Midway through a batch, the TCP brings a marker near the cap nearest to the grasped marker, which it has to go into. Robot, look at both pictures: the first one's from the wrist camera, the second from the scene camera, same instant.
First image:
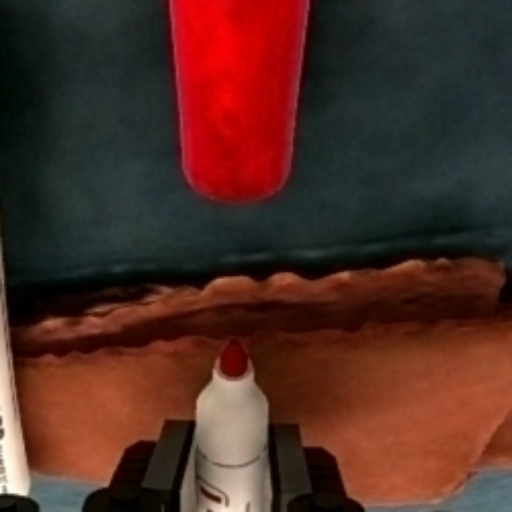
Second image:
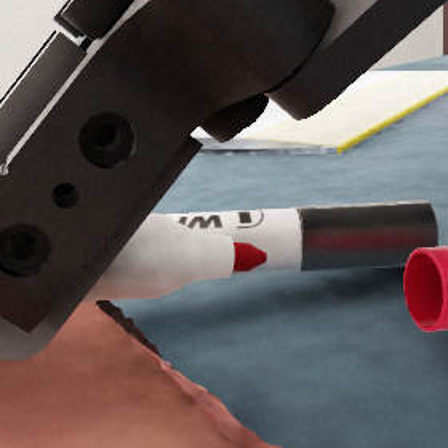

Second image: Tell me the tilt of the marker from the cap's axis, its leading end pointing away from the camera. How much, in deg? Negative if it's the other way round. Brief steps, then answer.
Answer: Leading end at (265, 257)
10 mm back along its center line: (203, 256)
If it were straight, that would be at (203, 261)
The difference has a component of 0.3 px closer to the camera
At about 1.43 px/mm, that's 0.3 / 1.43 = 0.2 mm
Its back end leans asin(0.2 / 10) = 1° that way, so its leading end points farther from the camera
Answer: 1
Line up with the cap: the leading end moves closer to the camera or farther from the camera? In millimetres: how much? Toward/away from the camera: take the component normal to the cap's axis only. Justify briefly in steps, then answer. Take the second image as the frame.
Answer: The second image: leading end at (265, 257), cap at (423, 289)
The first image: leading end at (234, 342), cap at (236, 167)
Let g be the gap along the axis, d the offset away from the second image's camera, and s the offset downward in the second image
s ≈ -7.5 mm
In the second image it looks 23.9 mm out along the axis: 0.87 g + 0.49 d + 0.02 s = 23.9
In the first image it looks 0.1 mm across the axis (right is positive): -0.93 d + 0.36 s = 0.1
Solving: g = 29.3 mm, d = -3.0 mm
Answer: 3.0 mm farther
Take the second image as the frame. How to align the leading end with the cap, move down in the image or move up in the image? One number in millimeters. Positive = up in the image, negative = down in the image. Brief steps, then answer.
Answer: Leading end at (265, 257), cap at (423, 289)
Gap along the axis ≈ 29.3 mm
Pushed straight in, it lands at (427, 245)
Its miss has a component of 43.8 px up in the image
Scale that way ≈ 5.81 px/mm
Offset = 43.8 / 5.81 = 7.5 mm
Answer: -7.5
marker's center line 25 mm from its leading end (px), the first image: (231, 433)
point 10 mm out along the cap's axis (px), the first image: (235, 219)
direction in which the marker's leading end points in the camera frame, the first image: [0.02, -0.67, -0.74]
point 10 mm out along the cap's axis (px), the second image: (371, 294)
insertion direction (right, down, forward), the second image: [0.95, -0.05, 0.32]
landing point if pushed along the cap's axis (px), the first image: (236, 207)
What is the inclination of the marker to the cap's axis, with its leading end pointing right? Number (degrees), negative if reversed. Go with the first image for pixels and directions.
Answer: 1
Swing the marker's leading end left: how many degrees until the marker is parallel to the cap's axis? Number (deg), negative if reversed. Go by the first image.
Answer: 1
